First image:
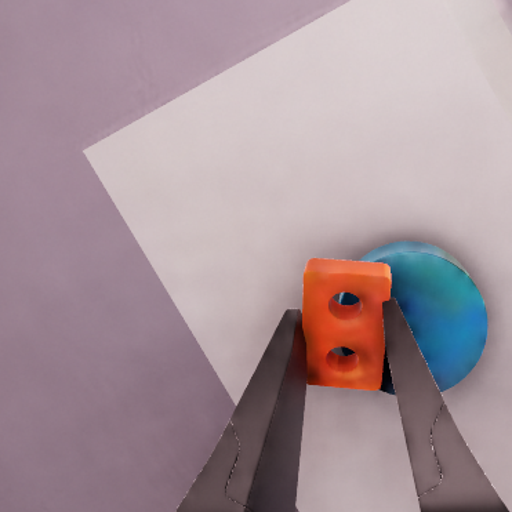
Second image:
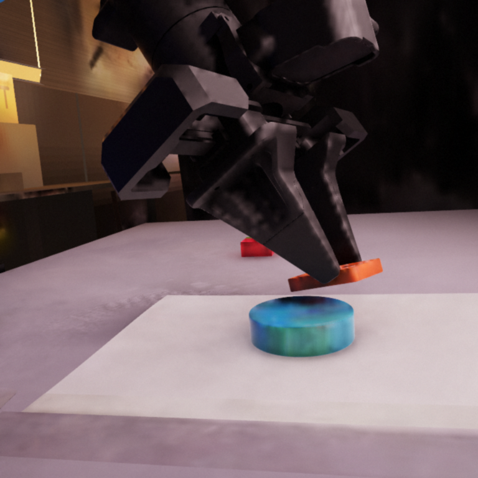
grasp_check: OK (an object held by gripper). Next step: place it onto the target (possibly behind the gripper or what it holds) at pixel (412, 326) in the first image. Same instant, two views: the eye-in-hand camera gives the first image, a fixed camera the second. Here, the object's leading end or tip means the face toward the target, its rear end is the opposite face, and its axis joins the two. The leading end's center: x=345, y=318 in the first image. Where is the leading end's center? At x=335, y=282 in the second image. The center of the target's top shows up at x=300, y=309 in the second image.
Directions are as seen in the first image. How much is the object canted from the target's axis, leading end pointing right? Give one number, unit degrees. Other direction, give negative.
3
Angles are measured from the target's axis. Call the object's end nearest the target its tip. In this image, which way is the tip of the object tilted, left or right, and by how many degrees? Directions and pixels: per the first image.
Right, 3 degrees
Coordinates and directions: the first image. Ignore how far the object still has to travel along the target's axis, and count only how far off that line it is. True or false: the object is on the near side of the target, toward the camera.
True
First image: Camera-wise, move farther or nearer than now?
Farther
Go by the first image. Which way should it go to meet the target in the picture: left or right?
Right
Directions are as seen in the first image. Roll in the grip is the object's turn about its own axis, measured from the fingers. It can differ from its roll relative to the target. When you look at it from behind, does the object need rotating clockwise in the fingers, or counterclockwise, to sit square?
counterclockwise
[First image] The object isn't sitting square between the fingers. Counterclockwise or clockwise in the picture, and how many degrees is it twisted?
Clockwise, 13°
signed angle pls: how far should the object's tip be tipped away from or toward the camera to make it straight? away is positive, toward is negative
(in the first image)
+15°
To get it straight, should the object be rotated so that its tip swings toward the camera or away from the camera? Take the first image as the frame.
Away from the camera
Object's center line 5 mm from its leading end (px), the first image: x=344, y=329
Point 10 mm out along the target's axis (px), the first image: x=415, y=341
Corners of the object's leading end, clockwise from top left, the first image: x=306, y=256, x=391, y=262, x=380, y=374, x=303, y=367
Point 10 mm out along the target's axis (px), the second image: x=299, y=290
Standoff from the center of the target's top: 9.7 mm
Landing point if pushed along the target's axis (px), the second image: x=336, y=300
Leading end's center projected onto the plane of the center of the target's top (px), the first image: x=346, y=304
